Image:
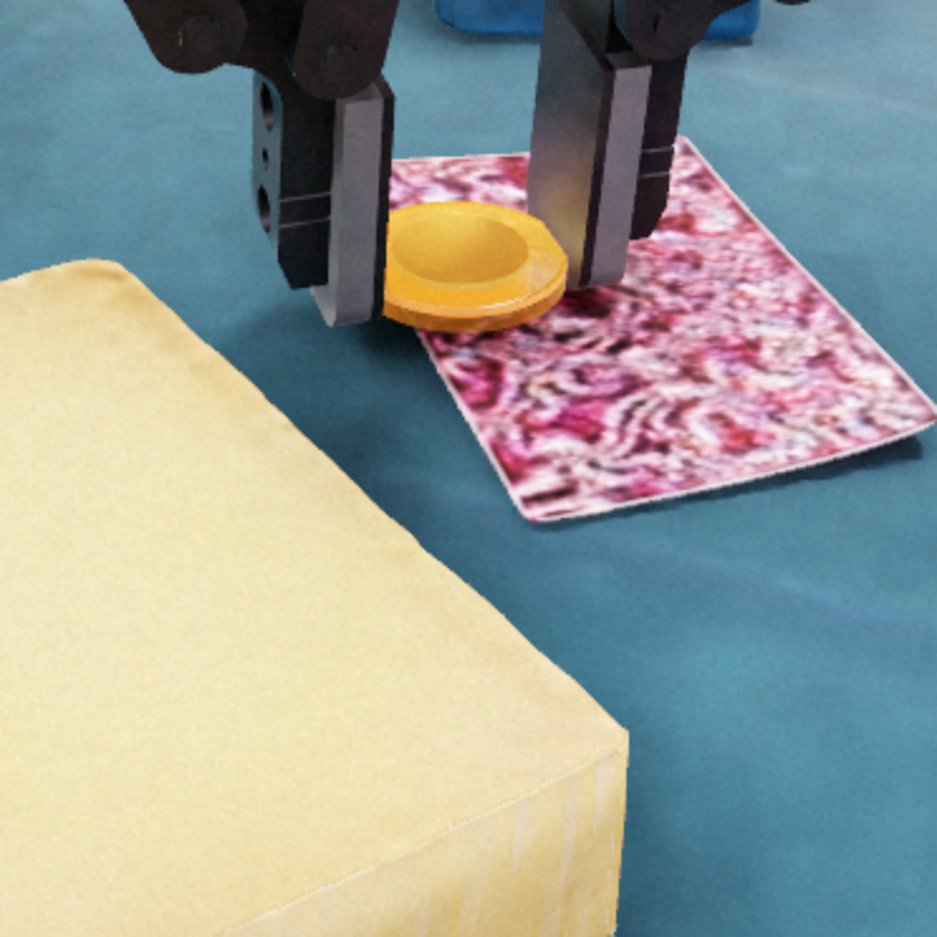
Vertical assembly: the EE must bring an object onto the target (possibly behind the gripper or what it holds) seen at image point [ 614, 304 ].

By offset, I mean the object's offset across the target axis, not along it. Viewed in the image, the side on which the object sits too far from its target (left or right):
Left

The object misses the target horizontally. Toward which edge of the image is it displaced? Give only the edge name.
left

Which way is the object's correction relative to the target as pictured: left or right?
Right
